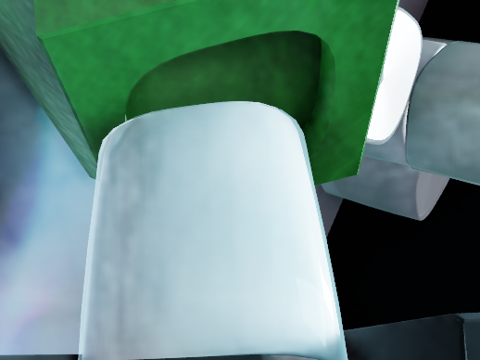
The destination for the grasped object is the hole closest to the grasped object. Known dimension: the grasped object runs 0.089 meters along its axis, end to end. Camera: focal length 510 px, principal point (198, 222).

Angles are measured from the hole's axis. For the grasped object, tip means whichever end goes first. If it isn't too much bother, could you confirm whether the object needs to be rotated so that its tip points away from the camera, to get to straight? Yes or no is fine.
No

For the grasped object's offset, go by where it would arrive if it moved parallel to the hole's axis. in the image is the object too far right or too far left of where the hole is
too far left

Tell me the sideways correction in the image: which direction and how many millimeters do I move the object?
Right, 15.9 mm

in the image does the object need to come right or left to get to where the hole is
right

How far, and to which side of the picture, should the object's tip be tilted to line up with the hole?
9.4° to the left

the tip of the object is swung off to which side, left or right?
right

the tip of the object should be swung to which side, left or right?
left

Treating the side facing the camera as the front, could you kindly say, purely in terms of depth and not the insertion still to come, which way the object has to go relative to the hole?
Toward the front

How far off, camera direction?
12.3 mm too far from the camera.

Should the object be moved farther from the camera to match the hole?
No
